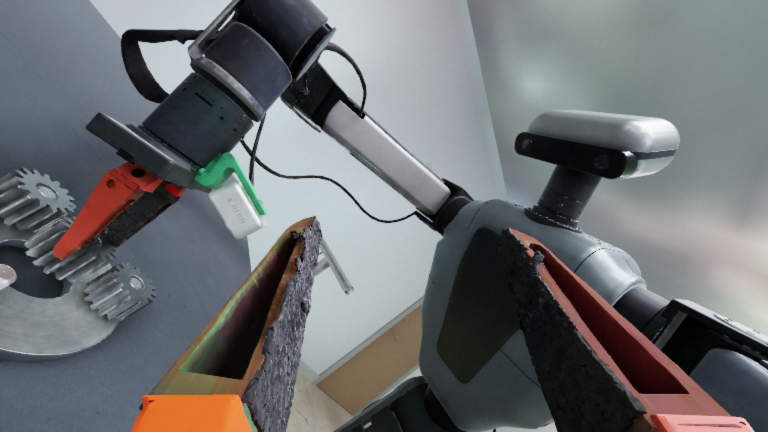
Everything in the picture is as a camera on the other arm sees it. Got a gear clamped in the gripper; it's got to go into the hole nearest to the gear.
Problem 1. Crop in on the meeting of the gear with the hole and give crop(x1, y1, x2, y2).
crop(0, 220, 140, 360)
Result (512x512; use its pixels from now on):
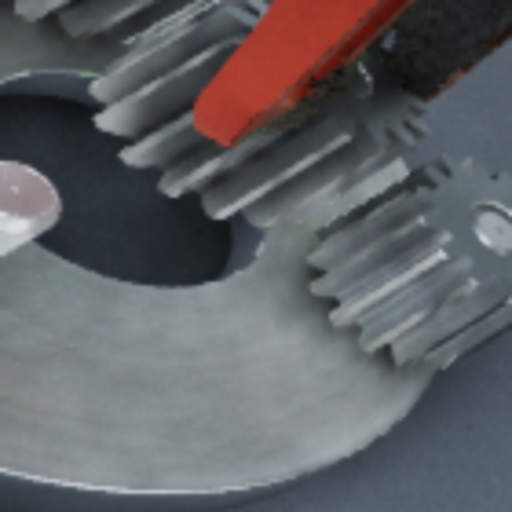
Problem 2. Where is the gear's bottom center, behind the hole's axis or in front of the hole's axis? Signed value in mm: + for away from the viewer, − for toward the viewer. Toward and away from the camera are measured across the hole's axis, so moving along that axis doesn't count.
+0.8
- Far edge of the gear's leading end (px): (265, 113)
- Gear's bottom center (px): (210, 144)
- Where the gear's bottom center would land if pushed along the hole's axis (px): (143, 183)
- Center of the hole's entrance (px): (131, 177)
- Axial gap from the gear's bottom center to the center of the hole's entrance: 13.2 mm
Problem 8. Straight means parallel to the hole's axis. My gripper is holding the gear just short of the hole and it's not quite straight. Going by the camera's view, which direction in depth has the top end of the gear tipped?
Away from the camera
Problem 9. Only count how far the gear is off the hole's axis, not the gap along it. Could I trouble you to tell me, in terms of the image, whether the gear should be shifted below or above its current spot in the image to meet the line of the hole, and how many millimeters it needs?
Above, 2.1 mm
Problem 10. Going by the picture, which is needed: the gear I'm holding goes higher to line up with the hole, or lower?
higher
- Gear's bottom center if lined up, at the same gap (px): (198, 138)
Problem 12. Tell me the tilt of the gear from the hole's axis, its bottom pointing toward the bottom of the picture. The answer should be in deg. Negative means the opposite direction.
+1
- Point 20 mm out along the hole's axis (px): (232, 119)
